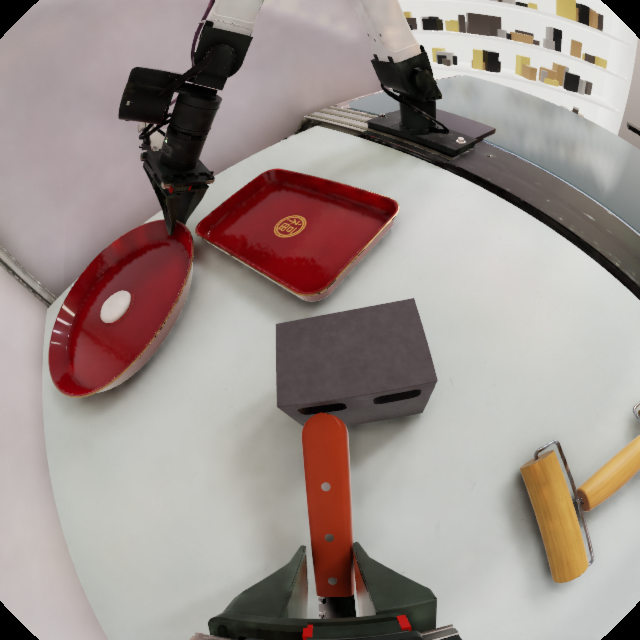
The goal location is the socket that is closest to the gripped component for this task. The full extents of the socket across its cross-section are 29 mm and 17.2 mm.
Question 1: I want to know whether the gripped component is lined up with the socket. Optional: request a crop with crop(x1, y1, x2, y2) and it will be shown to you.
crop(210, 380, 430, 600)
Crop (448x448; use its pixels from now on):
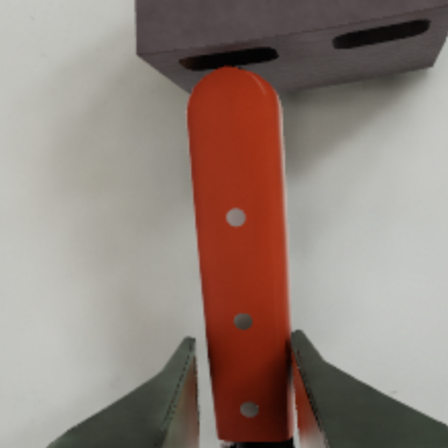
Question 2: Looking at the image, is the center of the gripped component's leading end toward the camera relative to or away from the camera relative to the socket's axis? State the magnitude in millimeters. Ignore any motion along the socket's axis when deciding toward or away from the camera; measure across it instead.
Hard to tell from this view: somewhere between 6.0 mm toward and 5.0 mm away. I'd look again from closer, or from another side.
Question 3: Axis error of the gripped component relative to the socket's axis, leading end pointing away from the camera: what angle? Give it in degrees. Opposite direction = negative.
-6
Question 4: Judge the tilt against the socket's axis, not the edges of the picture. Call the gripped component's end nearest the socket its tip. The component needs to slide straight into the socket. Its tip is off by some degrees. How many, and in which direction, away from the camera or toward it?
6 degrees, toward the camera.
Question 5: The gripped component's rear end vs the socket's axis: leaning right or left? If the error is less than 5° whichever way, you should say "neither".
neither
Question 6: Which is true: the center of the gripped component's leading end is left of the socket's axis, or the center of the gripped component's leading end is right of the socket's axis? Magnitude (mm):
0.4 mm right
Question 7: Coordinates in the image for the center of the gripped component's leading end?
(231, 69)
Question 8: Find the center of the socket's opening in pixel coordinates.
(229, 59)
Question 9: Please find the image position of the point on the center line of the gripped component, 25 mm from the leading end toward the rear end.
(236, 154)
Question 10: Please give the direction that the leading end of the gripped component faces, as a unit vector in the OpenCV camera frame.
[-0.06, -0.89, 0.45]
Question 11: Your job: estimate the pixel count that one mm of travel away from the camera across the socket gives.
0.9
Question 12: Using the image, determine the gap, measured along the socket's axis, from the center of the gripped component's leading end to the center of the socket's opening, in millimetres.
3.7
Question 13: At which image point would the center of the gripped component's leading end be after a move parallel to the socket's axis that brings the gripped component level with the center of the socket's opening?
(230, 57)
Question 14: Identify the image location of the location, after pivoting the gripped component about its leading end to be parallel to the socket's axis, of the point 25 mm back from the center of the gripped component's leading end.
(238, 153)
